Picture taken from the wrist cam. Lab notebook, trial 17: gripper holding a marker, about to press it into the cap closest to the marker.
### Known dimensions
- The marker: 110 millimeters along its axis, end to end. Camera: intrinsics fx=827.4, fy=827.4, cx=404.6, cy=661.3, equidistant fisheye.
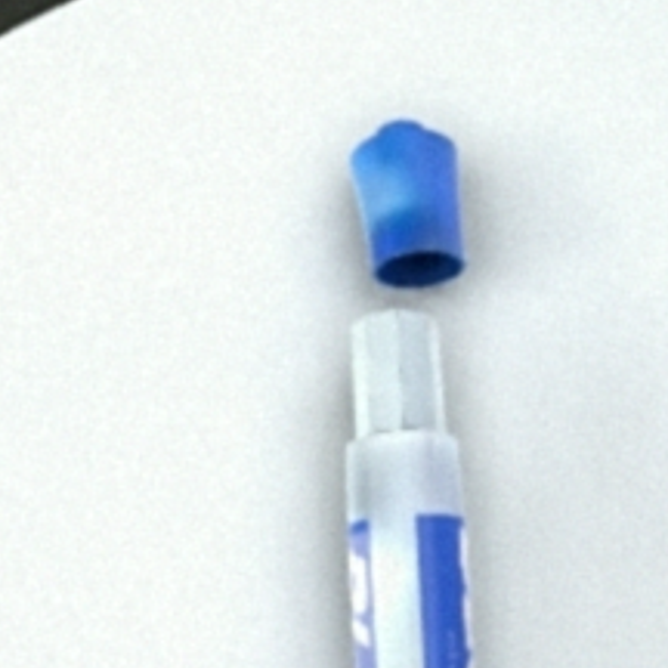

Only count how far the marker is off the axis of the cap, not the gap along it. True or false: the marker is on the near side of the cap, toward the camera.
True
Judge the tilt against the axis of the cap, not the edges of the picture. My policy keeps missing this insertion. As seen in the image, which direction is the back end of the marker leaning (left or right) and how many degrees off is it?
Left, 3 degrees
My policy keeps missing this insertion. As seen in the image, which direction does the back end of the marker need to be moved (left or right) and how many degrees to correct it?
Right, 3 degrees
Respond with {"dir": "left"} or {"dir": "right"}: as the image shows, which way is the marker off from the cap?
{"dir": "left"}
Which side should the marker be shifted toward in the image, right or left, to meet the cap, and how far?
Right, 5 mm
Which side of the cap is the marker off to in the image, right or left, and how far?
Left, 5 mm
